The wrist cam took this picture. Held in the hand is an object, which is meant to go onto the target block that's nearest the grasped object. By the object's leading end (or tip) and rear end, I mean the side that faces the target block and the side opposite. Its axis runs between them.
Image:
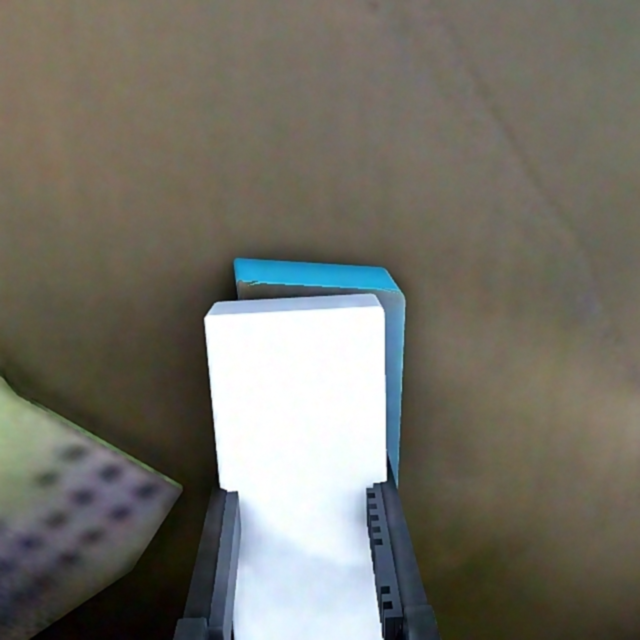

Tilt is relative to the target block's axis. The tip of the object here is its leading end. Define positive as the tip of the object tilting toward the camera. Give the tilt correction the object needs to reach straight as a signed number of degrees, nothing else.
16

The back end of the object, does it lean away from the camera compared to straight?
No

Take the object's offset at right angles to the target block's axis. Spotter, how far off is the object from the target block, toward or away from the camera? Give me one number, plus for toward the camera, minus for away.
+2.6 mm

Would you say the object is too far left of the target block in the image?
Yes

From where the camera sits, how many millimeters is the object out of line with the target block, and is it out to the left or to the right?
9.9 mm, to the left

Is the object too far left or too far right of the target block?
left

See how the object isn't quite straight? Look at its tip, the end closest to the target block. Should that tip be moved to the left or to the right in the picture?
Left

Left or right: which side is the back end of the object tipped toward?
Left

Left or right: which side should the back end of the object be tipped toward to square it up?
Right
